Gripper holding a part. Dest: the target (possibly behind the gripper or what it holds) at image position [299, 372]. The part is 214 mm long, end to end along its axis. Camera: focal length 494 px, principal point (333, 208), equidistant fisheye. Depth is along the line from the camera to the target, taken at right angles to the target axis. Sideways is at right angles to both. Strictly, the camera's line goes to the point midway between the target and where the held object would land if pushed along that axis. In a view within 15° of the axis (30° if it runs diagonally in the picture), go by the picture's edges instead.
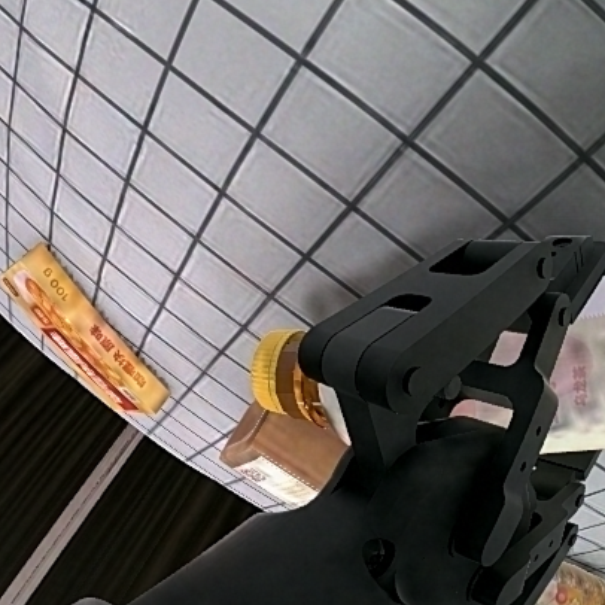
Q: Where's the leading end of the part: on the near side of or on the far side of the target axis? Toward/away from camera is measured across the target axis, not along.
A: Near side
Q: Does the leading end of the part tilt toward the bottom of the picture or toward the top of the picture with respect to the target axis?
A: Down
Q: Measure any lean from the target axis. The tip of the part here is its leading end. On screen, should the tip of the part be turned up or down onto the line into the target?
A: up
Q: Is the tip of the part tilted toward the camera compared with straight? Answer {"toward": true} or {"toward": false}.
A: {"toward": false}
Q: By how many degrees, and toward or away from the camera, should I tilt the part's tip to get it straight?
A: 4 degrees, toward the camera.
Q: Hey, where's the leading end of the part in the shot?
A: (298, 379)
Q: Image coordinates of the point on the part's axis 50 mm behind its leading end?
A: (408, 378)
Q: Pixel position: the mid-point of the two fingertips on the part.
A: (591, 335)
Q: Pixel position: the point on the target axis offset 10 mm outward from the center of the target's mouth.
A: (318, 375)
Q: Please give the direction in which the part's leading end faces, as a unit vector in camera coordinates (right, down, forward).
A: [-0.86, 0.17, 0.48]
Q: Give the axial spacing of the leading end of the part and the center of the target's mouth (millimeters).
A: 6.7 mm
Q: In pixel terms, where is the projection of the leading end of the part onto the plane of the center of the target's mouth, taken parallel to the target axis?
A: (285, 377)
